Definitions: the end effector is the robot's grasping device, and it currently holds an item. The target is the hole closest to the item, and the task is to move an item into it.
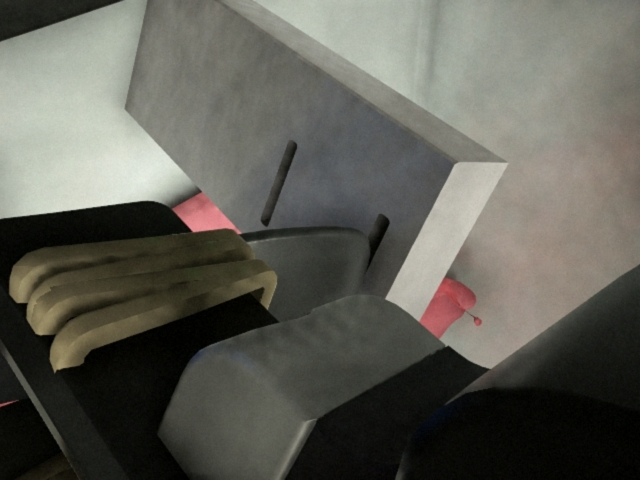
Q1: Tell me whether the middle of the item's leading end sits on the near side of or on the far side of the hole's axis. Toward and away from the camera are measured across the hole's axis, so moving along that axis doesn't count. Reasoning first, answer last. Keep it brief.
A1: Leading end at (362, 271), hole at (363, 262)
Gap along the axis ≈ 1.4 mm
Pushed straight in, it lands at (367, 270)
Its miss has a component of 2.8 px to the near side
Scale that way ≈ 4.07 px/mm
Offset = 2.8 / 4.07 = 0.7 mm
=> Near side
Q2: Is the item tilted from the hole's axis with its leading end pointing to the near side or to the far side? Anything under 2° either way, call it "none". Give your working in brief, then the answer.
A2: Leading end at (362, 271)
10 mm back along its center line: (323, 278)
If it were straight, that would be at (323, 278)
The difference has a component of 0.6 px to the near side
At about 4.1 px/mm, that's 0.6 / 4.1 = 0.1 mm
Its tail end leans asin(0.1 / 10) = 1° that way, so its leading end points to the far side
=> none
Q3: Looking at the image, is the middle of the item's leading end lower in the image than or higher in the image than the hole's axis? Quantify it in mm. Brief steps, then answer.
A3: Leading end at (362, 271), hole at (363, 262)
Gap along the axis ≈ 1.4 mm
Pushed straight in, it lands at (367, 270)
Its miss has a component of 8.3 px toward the bottom of the picture
Scale that way ≈ 5.49 px/mm
Offset = 8.3 / 5.49 = 1.5 mm
=> 1.5 mm lower
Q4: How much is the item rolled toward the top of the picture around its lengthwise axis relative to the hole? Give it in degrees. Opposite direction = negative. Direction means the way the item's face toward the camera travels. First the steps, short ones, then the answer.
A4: Across its leading end, its midline runs from (352, 301) to (372, 239)
Matched to the hole, that would run from (349, 298) to (376, 242)
So it's rolled about 9° toward the top of the picture
=> 9
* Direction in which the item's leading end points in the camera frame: [0.70, -0.09, 0.70]
